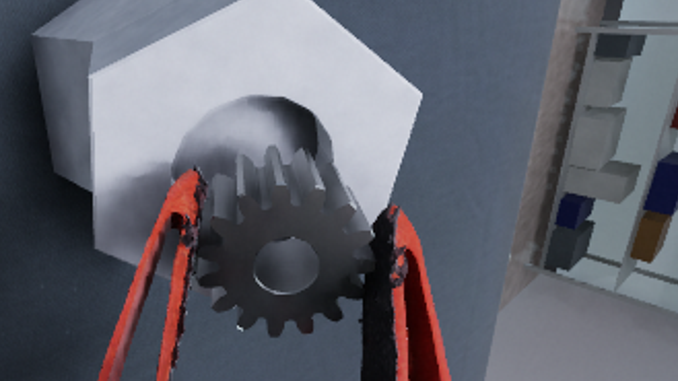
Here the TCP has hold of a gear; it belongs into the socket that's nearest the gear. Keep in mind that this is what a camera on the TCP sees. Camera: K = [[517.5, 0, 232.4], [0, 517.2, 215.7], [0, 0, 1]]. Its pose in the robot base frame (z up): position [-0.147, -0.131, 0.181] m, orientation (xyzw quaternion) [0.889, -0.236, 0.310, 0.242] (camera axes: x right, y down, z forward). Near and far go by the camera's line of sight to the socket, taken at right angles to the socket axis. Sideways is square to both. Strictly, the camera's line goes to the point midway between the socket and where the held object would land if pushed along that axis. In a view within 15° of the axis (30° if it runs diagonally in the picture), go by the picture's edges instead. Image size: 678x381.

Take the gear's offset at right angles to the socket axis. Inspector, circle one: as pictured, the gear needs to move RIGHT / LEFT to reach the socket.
Left

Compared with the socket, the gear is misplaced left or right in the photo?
Right

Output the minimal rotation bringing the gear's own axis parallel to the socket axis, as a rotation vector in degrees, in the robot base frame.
[8, 7, 5]

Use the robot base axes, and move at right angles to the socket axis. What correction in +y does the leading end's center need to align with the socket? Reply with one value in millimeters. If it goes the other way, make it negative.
12.5

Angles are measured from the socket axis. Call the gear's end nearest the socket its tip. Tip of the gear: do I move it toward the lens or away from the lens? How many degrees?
Toward the lens, 10°

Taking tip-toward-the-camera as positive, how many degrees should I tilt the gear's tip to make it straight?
10 degrees

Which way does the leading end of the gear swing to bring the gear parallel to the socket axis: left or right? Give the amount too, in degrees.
left, 6°

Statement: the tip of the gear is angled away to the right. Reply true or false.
true

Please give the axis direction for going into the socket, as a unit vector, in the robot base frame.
[0.54, 0.00, -0.84]

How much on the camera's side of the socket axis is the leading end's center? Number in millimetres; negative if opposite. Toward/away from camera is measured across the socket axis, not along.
-12.7

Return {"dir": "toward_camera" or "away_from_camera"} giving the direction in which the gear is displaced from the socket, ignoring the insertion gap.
{"dir": "away_from_camera"}

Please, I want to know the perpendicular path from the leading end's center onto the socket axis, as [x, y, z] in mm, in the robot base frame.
[-1.9, 12.5, -1.2]

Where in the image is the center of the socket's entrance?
[254, 174]

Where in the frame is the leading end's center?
[277, 217]

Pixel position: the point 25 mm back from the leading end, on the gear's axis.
[286, 265]

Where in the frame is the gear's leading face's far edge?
[302, 277]

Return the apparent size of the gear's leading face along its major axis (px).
154 px

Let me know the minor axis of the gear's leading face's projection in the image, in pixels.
135 px

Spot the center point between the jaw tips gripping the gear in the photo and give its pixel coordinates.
[286, 209]

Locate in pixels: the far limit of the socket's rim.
[280, 234]

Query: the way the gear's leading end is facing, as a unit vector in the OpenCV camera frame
[-0.01, -0.45, 0.89]

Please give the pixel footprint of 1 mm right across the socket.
3.7

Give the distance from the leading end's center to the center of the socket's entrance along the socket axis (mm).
4.9 mm

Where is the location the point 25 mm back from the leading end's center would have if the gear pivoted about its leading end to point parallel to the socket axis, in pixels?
[303, 275]

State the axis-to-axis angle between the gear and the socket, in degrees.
12°
